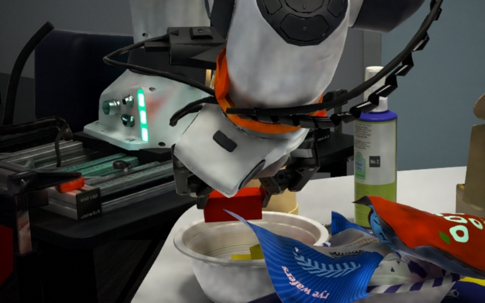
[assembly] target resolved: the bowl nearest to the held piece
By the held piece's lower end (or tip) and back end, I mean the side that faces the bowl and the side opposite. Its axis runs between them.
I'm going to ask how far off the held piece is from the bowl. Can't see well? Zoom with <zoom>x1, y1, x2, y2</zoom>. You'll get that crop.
<zoom>140, 13, 430, 303</zoom>
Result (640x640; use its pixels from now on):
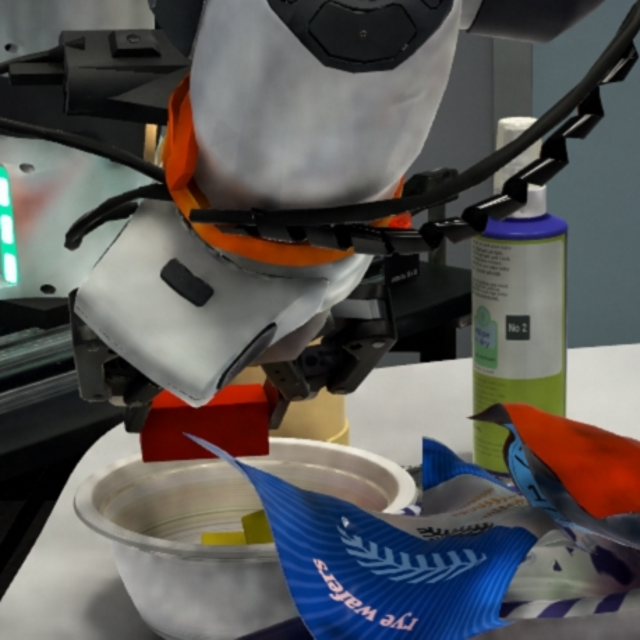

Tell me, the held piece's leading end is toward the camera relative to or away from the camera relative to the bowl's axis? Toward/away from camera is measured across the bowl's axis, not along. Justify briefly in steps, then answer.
Lower end at (203, 449), bowl at (245, 489)
Gap along the axis ≈ 10.2 mm
Pushed straight in, it lands at (204, 470)
Its miss has a component of 21.3 px away from the camera
Scale that way ≈ 0.71 px/mm
Offset = 21.3 / 0.71 = 30.0 mm
So: away

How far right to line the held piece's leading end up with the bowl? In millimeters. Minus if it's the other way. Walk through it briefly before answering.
Lower end at (203, 449), bowl at (245, 489)
Gap along the axis ≈ 10.2 mm
Pushed straight in, it lands at (204, 470)
Its miss has a component of 39.7 px left
Scale that way ≈ 2.16 px/mm
Offset = 39.7 / 2.16 = 18.4 mm
So: +18.4

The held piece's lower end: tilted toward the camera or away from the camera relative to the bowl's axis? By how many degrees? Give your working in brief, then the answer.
Lower end at (203, 449)
20 mm back along its center line: (202, 409)
If it were straight, that would be at (202, 408)
The difference has a component of 0.1 px toward the camera
At about 0.64 px/mm, that's 0.1 / 0.64 = 0.2 mm
Its back end leans asin(0.2 / 20) = 1° that way, so its lower end points away from the camera
So: away, 1°

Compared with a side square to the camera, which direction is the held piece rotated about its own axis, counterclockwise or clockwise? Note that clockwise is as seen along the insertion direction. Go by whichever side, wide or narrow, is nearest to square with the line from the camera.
counterclockwise
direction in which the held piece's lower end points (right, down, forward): [0.03, 0.97, 0.26]
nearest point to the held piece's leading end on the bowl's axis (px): (244, 468)
